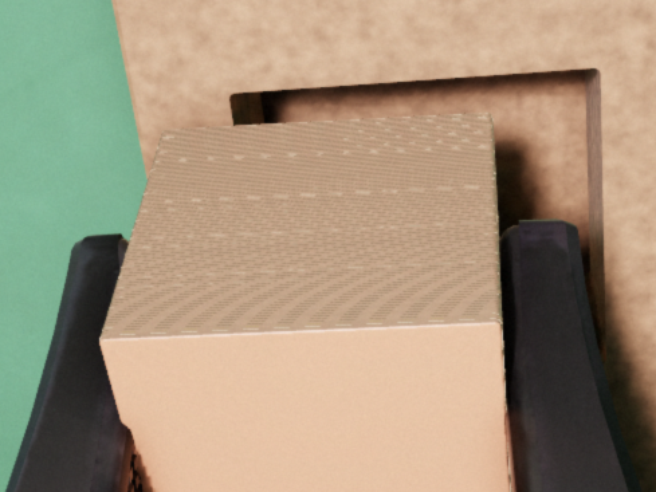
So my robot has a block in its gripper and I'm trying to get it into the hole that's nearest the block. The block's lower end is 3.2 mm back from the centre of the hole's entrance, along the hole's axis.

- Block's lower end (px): x=342, y=245
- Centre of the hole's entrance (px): x=427, y=235
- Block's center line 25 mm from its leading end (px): x=324, y=428
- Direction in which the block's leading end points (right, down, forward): [0.02, -0.58, 0.81]
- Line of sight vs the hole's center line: 31°
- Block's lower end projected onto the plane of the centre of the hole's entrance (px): x=344, y=229
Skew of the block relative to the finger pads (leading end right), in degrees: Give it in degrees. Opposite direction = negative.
1
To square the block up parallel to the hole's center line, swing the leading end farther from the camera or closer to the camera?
Farther
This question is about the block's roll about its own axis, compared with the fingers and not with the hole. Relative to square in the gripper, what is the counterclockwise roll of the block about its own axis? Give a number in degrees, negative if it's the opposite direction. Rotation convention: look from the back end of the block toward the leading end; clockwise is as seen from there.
1
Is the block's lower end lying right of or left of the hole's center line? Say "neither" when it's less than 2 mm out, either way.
Left
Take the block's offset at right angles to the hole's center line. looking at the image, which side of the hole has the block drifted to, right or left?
left
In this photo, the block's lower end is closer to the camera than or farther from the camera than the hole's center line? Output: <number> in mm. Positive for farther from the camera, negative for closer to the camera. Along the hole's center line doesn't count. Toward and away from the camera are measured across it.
0
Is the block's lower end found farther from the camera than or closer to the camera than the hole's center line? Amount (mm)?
0 mm
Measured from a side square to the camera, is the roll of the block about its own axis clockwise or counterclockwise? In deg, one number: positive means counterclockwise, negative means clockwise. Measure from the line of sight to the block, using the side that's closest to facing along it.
11
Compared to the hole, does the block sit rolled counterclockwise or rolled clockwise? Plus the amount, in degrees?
0°
